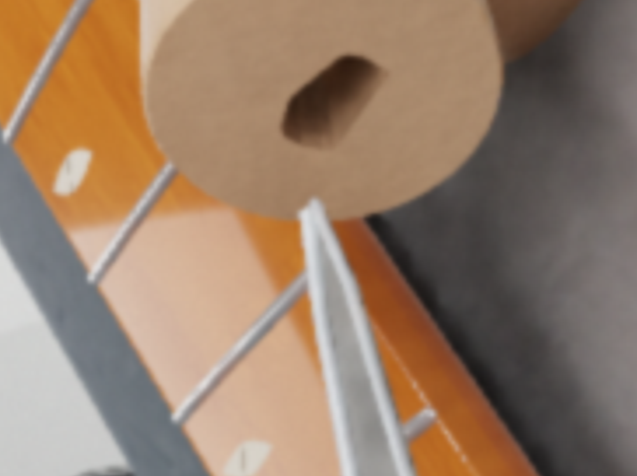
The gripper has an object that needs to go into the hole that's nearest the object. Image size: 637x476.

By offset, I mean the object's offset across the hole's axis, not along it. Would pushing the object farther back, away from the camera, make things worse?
Yes

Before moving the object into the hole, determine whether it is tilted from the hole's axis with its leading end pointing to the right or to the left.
left

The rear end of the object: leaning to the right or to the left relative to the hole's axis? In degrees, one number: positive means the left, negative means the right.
-4
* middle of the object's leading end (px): (310, 207)
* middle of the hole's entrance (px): (328, 102)
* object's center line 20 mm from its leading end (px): (352, 385)
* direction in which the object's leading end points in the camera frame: [-0.25, -0.82, 0.52]
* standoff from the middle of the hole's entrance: 8.7 mm
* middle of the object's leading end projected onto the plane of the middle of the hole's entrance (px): (301, 142)
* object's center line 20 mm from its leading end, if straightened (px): (335, 381)
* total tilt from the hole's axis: 5°
